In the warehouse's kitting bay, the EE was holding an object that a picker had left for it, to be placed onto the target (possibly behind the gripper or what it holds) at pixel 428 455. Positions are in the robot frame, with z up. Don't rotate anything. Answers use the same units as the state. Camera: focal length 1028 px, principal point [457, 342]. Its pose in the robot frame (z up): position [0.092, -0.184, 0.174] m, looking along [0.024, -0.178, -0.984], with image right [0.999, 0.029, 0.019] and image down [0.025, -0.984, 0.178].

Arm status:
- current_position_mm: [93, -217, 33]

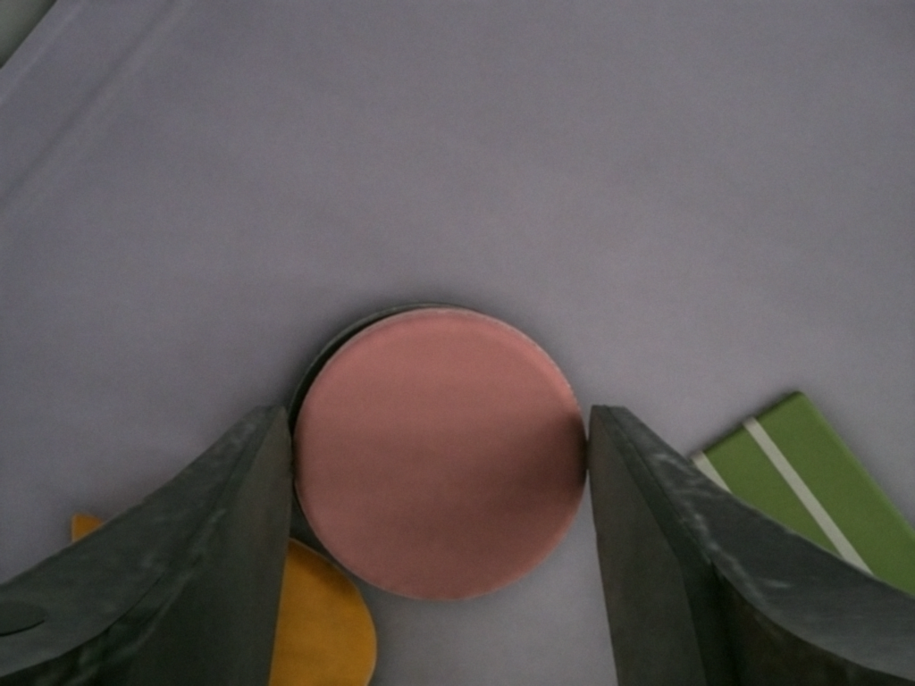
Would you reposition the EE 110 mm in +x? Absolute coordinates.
[203, -217, 33]
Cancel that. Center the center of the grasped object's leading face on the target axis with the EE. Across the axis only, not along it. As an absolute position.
[91, -219, 33]
